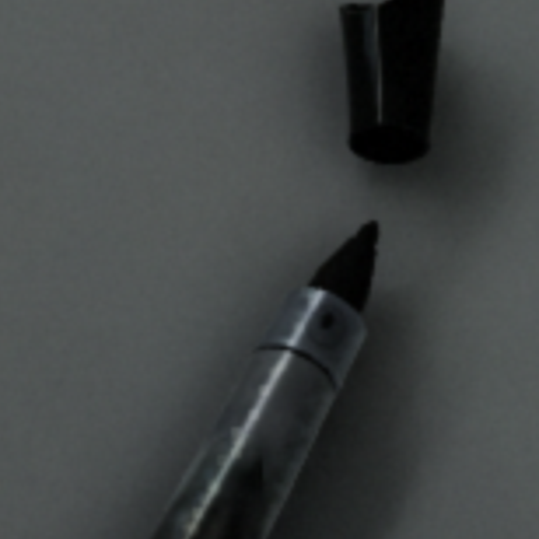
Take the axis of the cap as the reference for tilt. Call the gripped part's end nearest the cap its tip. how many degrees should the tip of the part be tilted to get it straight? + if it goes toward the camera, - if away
+14°

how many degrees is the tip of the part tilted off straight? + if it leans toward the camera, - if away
-14°

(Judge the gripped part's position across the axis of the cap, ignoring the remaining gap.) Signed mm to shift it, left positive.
-1.7 mm

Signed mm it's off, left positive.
1.7 mm

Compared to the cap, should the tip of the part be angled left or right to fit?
Left.
